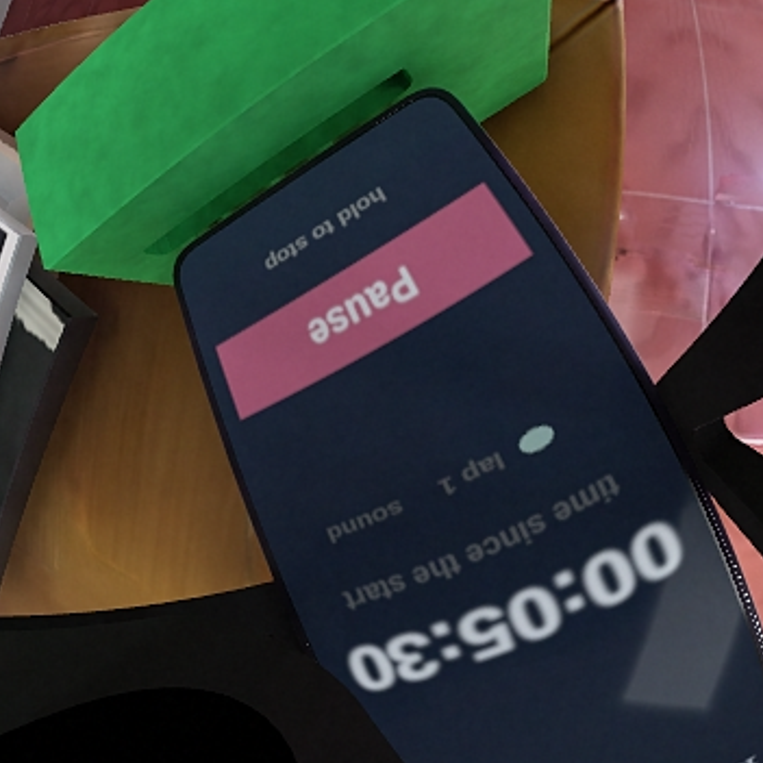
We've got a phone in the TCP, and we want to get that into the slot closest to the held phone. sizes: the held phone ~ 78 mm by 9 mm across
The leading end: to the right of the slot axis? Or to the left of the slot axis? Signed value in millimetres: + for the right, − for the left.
5
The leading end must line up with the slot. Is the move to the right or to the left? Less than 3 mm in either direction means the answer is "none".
left
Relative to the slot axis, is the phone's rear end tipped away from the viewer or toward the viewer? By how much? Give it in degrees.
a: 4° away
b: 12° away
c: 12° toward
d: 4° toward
c
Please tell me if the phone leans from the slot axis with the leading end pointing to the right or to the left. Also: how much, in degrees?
2° right
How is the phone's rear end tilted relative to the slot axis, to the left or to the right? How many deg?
2° left
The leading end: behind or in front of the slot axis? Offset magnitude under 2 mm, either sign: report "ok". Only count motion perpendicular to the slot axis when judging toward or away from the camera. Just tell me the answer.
ok
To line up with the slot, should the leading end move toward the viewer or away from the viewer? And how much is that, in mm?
1 mm away
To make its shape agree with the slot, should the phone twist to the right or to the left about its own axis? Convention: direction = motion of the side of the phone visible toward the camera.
left
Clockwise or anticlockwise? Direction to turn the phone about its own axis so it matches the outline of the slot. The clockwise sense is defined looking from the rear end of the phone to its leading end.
anticlockwise
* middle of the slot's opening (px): (270, 170)
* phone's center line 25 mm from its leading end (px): (344, 264)
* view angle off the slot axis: 63°
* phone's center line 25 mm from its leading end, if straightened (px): (350, 270)
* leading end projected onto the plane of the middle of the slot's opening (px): (290, 157)
